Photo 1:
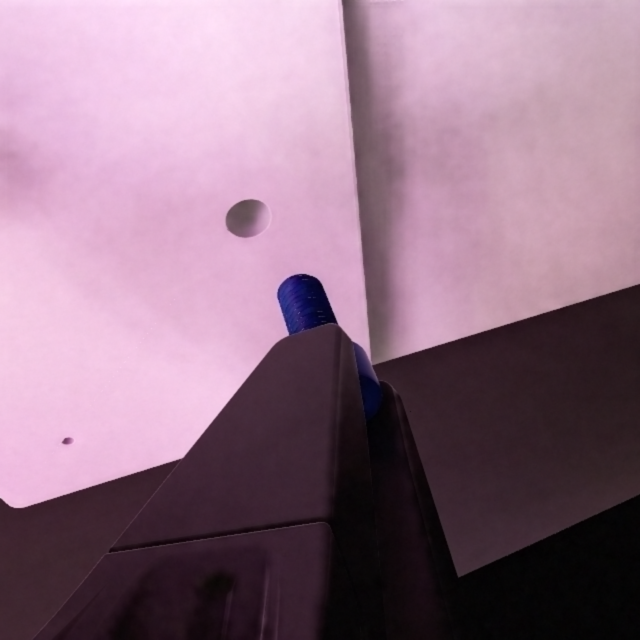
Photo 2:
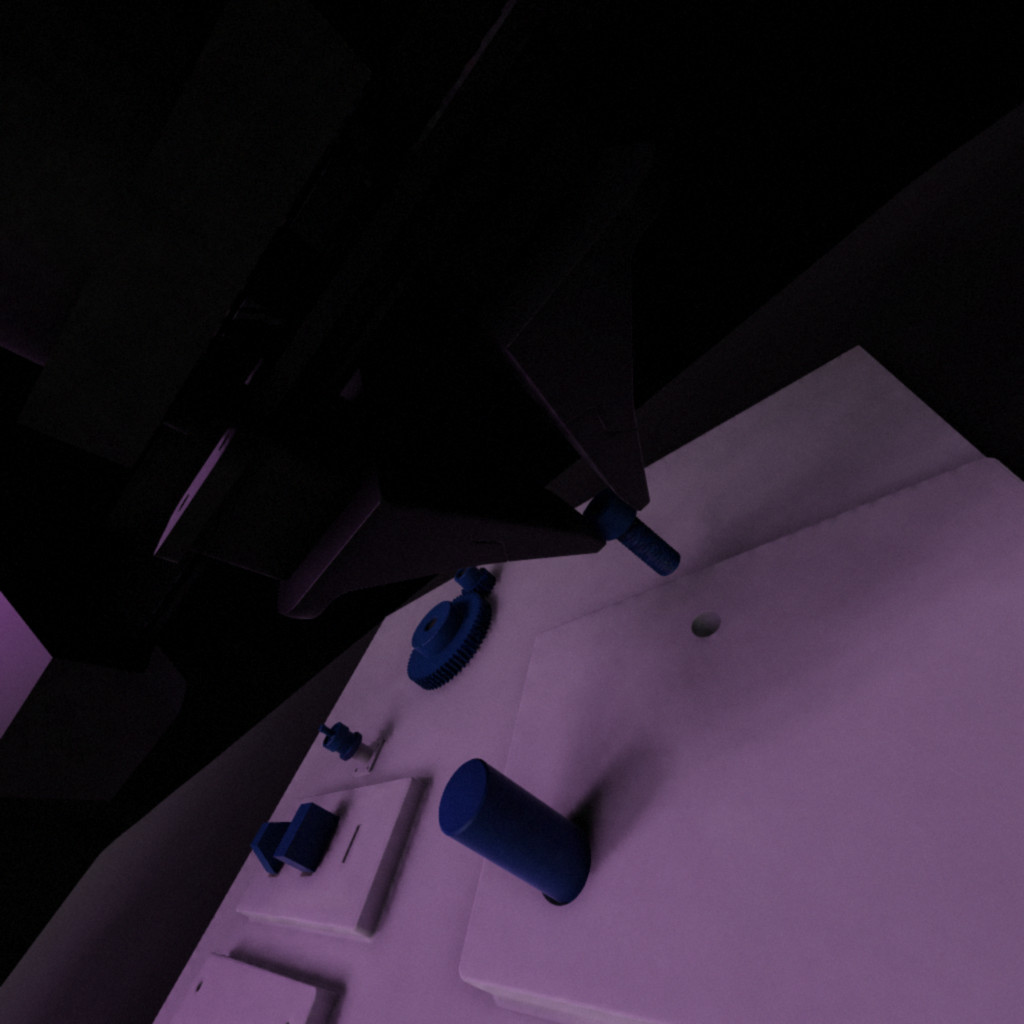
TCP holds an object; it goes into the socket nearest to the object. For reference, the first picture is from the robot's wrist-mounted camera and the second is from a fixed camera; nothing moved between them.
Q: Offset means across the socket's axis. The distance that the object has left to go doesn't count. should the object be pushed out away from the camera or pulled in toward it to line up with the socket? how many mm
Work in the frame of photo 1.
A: pulled in toward the camera, 2.3 mm
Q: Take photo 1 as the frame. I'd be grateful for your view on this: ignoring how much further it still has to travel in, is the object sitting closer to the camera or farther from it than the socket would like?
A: farther
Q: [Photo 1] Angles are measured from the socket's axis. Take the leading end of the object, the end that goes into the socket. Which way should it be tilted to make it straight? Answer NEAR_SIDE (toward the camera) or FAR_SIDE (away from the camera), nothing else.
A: NEAR_SIDE
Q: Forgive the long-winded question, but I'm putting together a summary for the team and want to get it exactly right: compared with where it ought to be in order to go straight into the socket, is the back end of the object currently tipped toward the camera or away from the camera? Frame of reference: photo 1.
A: Toward
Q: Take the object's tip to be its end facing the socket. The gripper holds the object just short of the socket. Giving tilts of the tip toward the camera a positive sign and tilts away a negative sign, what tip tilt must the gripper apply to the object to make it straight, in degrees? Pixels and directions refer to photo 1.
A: +7°
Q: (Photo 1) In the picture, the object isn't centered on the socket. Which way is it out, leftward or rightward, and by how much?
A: Rightward, 4.4 mm
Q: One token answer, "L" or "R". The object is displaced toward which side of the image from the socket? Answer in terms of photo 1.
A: R
